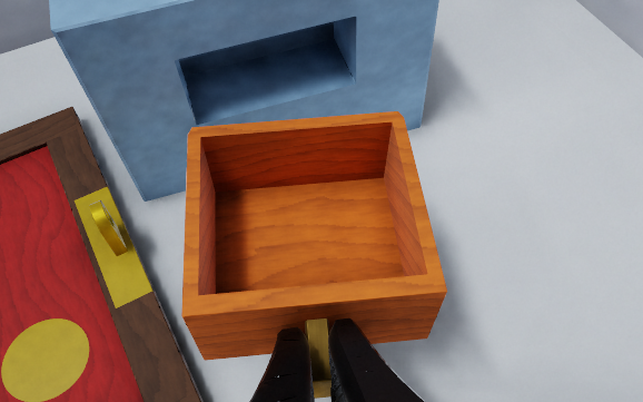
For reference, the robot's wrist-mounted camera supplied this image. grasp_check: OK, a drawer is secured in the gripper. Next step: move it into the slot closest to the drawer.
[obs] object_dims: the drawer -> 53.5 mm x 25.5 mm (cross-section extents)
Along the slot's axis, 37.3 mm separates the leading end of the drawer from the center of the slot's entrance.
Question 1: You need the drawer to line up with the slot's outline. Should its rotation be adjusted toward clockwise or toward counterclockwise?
It should be adjusted toward counterclockwise.
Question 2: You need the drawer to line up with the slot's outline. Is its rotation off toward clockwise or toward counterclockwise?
It's off toward clockwise.
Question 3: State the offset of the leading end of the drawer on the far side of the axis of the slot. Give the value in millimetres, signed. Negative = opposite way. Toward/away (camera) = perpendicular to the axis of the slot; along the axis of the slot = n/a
-6.0
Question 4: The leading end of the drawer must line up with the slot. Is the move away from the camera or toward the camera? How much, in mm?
away, 6.0 mm
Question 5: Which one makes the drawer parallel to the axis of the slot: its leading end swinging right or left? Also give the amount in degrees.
left, 10.9°
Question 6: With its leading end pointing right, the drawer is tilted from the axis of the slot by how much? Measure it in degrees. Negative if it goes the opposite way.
10.9
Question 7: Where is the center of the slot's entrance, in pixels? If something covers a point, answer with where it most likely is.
[272, 73]
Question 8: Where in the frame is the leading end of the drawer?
[297, 149]
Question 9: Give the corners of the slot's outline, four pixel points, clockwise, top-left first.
[174, 60], [356, 15], [356, 84], [196, 125]
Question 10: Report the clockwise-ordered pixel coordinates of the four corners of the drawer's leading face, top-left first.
[189, 125], [400, 109], [390, 170], [206, 185]
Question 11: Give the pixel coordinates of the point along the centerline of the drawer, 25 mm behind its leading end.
[305, 228]
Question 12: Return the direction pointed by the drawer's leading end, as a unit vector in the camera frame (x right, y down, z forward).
[-0.10, -0.83, 0.54]
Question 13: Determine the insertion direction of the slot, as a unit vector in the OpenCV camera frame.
[-0.29, -0.80, 0.53]
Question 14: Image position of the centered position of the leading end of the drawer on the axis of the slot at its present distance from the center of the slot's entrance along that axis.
[305, 161]
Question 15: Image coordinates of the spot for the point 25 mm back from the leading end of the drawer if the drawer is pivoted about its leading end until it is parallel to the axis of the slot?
[325, 224]
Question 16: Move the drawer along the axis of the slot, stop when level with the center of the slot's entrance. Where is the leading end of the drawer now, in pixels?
[264, 60]
